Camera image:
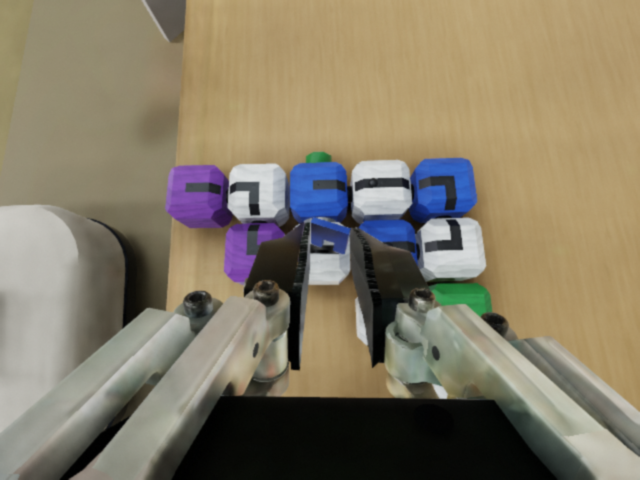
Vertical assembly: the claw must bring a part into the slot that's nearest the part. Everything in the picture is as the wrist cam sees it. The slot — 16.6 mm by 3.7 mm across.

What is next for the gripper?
Tilt the part's top 3° left and 13° toward the bottom of the picture, pivoting on its lower end. Roll it 19° counterclockwise, as seen from its top. Move the part 0.0042 m left and 0.0006 m toward the top of the picture. Then guide it straight in.
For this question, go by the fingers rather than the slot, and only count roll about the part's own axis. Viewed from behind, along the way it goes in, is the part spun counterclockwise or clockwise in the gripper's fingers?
clockwise
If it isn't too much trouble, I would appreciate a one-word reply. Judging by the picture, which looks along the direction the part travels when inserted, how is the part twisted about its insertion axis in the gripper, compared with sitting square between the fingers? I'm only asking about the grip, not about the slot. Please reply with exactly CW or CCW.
CW
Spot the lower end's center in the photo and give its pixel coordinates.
(328,248)
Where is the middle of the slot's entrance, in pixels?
(319,249)
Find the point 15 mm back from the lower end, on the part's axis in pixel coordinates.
(329,233)
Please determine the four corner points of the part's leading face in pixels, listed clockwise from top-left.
(313,241), (344,251), (343,255), (312,245)
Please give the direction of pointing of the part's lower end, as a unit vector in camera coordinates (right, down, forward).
[-0.02, 0.44, 0.90]
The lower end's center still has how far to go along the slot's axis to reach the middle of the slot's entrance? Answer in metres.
Can't tell exactly from nearly end-on: probably 0.0000 to 0.0130 m. A look from the side would settle it.
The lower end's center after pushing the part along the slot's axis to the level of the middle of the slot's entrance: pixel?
(328,250)
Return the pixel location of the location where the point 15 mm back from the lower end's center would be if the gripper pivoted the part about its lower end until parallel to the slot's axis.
(328,241)
